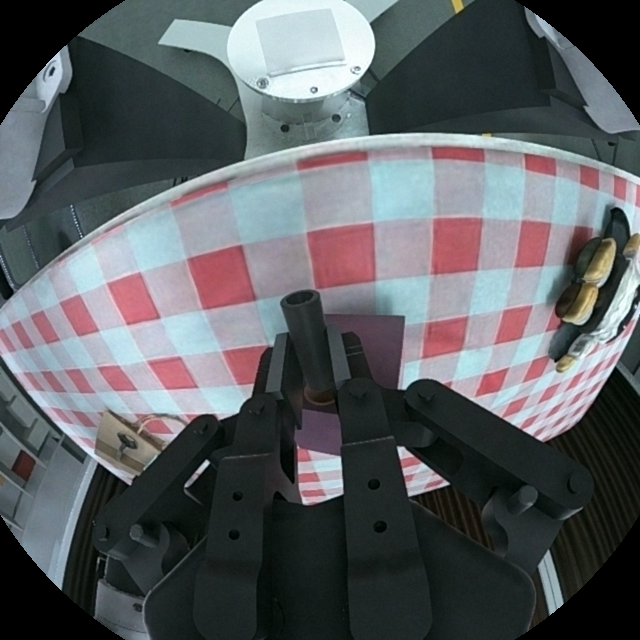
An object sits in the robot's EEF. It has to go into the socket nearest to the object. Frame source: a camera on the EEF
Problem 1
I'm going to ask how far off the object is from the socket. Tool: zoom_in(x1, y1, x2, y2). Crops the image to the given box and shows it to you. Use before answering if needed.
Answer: zoom_in(240, 260, 420, 440)
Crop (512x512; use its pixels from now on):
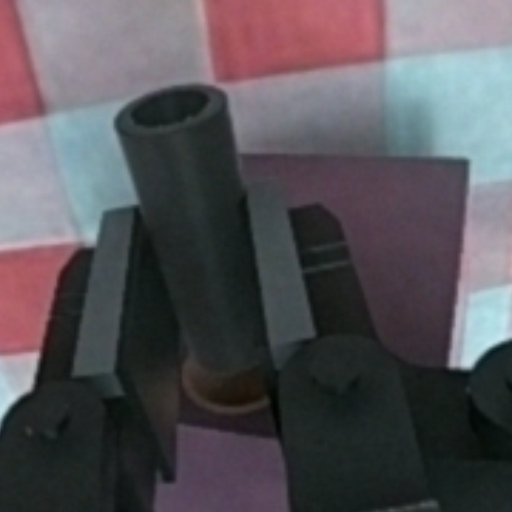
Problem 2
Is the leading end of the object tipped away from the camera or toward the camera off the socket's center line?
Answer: Toward
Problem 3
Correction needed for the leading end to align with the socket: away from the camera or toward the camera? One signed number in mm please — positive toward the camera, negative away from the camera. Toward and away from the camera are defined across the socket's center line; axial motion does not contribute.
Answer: -0.1
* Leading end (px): (232, 347)
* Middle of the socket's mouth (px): (238, 366)
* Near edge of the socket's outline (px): (249, 404)
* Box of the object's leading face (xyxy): [191, 319, 272, 376]
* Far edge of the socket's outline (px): (229, 332)
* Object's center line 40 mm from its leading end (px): (177, 137)
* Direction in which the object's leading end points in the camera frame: [0.19, 0.86, 0.48]
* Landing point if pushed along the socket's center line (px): (237, 367)
